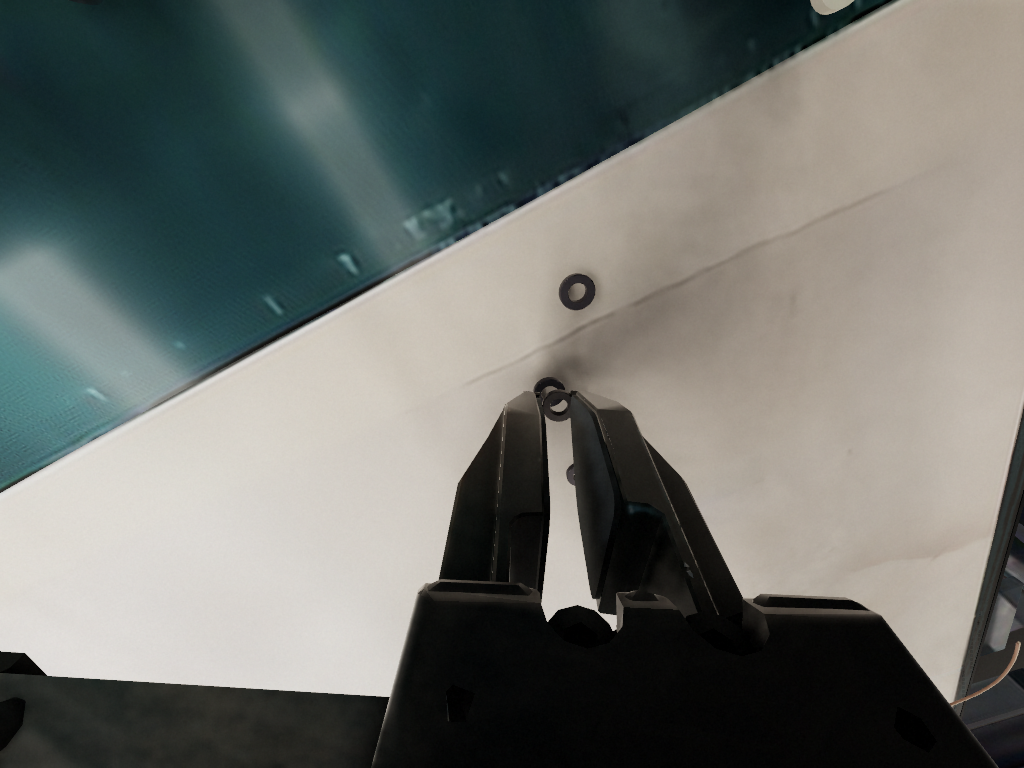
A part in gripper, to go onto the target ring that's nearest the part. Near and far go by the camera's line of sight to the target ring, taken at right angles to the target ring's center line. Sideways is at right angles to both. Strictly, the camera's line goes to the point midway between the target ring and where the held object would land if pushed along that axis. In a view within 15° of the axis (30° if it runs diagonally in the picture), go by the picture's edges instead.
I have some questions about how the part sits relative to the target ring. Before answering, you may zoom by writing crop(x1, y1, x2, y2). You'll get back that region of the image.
crop(500, 340, 600, 440)
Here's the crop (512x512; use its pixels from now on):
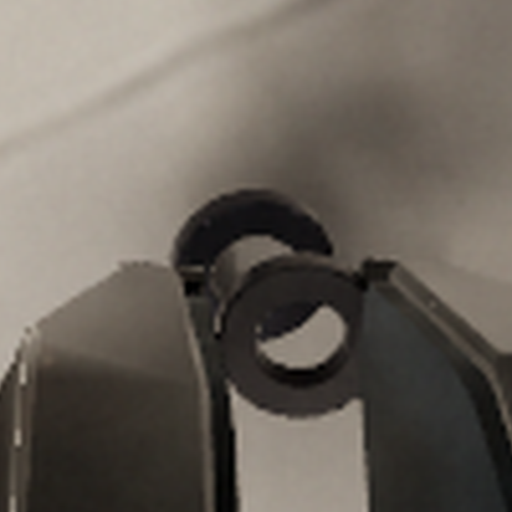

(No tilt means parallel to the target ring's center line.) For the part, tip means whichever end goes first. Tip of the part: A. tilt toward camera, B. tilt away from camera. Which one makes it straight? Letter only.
A

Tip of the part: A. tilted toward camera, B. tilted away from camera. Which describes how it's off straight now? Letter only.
B

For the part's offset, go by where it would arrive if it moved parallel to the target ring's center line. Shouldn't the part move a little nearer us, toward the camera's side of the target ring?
Yes

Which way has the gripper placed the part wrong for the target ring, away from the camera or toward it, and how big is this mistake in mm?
Away from the camera, 2 mm.

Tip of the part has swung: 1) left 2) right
2

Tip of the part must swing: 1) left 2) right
1
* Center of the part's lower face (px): [299, 328]
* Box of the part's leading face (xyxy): [215, 250, 383, 403]
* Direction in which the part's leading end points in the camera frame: [0.04, -0.37, 0.93]
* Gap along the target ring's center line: 4 mm
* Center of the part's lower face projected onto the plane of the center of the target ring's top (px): [286, 296]
